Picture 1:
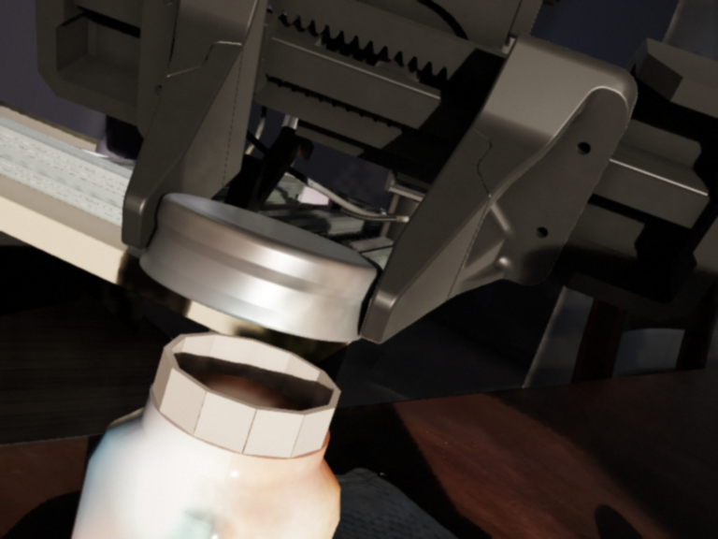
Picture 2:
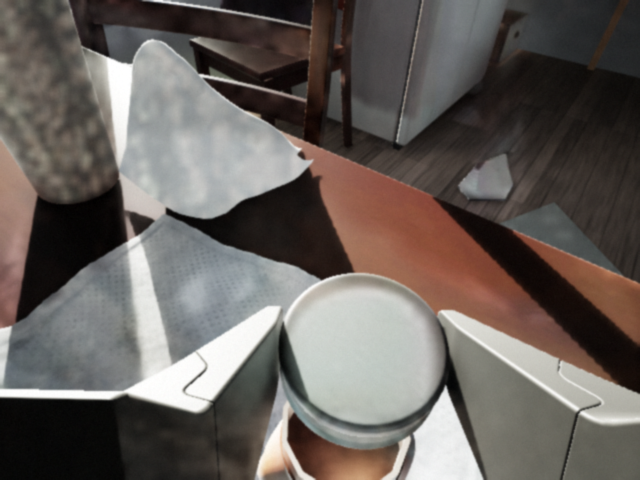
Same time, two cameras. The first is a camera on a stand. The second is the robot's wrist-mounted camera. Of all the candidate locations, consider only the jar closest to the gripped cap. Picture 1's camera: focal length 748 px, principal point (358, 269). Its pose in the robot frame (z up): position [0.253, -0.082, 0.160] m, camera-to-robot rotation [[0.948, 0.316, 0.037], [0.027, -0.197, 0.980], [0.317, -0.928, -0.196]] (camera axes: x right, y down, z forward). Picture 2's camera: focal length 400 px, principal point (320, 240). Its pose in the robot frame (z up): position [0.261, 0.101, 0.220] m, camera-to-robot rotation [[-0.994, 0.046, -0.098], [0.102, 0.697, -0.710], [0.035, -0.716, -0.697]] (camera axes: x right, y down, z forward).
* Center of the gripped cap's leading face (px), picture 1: (254, 297)
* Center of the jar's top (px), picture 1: (254, 369)
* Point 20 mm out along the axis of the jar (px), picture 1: (284, 276)
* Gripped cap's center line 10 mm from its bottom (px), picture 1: (271, 245)
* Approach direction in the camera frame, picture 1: [-0.32, 0.93, 0.20]
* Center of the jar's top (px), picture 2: (345, 423)
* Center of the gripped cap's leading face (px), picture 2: (359, 363)
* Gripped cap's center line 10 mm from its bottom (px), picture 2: (362, 345)
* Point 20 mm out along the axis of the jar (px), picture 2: (351, 391)
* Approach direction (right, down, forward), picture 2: [-0.04, 0.72, 0.70]
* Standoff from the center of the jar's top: 16.7 mm
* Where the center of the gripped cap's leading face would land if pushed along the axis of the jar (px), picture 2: (353, 391)
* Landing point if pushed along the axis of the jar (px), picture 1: (228, 379)
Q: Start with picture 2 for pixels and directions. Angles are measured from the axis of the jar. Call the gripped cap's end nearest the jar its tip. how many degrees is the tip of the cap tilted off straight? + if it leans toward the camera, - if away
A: -5°
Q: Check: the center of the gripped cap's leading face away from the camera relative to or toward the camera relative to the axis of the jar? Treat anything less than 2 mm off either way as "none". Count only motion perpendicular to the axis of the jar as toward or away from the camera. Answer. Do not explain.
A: Away
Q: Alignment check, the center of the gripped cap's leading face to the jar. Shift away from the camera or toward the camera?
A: Toward
